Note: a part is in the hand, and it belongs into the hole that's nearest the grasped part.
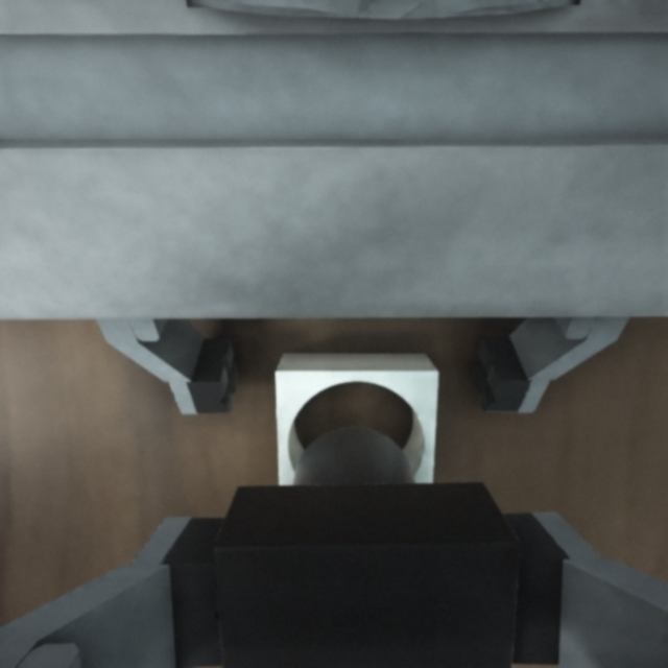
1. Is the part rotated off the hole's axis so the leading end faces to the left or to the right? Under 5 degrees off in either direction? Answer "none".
none
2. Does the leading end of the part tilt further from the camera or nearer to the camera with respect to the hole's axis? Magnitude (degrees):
further, 1.3 degrees
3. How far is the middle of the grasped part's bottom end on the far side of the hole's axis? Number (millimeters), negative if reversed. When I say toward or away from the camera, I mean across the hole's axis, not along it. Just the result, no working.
+11
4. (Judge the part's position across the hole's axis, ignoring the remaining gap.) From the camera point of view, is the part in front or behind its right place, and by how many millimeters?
Behind, 11 mm
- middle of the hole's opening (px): (356, 446)
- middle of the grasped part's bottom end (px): (353, 482)
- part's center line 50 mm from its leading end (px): (361, 615)
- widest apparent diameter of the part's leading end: 118 px
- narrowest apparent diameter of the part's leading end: 107 px
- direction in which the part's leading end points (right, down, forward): [0.01, -0.20, 0.98]
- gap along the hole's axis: 1 mm
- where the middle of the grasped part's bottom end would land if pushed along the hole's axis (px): (353, 479)
